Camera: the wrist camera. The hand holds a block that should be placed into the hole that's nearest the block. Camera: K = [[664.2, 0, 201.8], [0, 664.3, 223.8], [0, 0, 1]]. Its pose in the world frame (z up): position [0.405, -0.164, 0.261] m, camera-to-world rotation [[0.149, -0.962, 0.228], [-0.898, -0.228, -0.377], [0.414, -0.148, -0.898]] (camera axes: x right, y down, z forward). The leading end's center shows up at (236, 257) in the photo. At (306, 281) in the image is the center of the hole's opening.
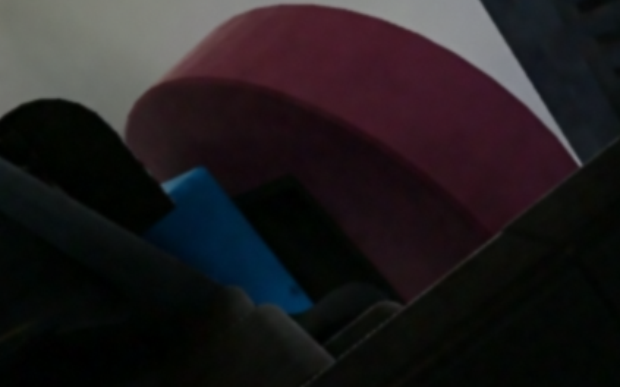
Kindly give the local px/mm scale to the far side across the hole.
1.7

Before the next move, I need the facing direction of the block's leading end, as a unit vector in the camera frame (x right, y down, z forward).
[0.72, -0.64, 0.27]

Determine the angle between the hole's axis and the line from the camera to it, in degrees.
65 degrees

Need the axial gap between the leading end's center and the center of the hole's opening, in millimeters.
10.2 mm

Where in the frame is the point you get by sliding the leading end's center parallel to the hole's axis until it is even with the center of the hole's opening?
(260, 228)

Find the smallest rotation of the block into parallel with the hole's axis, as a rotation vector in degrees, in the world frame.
[5, 7, 4]

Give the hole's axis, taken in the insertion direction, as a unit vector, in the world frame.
[0.83, -0.55, 0.00]

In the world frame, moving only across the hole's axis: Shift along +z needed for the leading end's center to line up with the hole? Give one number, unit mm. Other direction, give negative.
-1.1

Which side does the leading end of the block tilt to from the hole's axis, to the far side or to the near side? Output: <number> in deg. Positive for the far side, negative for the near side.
-7

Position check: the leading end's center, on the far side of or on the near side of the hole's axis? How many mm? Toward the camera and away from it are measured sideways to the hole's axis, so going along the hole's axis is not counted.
near side, 7.4 mm

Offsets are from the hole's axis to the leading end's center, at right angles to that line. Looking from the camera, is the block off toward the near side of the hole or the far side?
Near side

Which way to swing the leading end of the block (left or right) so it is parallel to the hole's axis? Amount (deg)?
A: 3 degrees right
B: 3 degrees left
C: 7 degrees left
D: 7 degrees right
C

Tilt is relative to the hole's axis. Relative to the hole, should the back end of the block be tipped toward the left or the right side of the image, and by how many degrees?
Toward the right side, 7 degrees
